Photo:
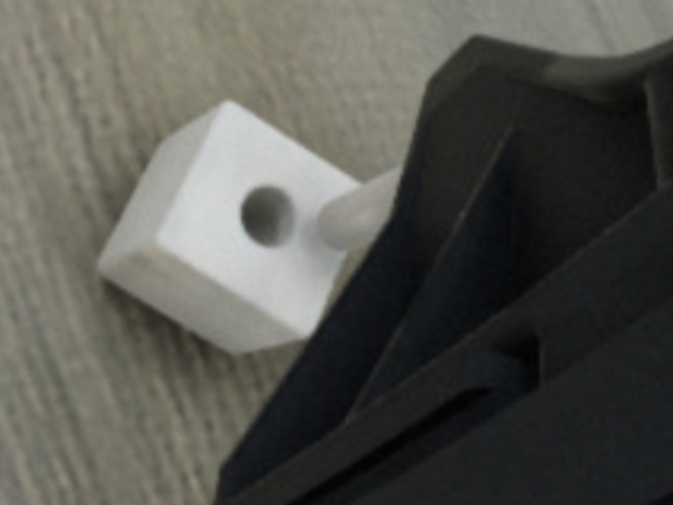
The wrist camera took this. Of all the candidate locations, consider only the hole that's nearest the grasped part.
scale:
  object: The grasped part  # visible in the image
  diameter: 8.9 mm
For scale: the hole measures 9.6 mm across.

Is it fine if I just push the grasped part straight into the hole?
Not yet. Tilt the grasped part's rear end 2° to the far side, pivoting on its leading end. Shift the grasped part 6 mm toward the top of the picture and 9 mm to the near side. Then slide it straight in.
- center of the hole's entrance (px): (270, 216)
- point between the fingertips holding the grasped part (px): (485, 70)
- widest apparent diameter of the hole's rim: 64 px
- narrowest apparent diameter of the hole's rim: 55 px
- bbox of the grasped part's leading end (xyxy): [315, 199, 364, 252]
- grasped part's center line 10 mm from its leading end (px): (369, 212)
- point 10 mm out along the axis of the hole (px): (300, 203)
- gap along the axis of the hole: 3 mm
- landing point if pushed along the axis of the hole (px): (331, 229)
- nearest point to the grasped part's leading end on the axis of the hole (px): (279, 212)
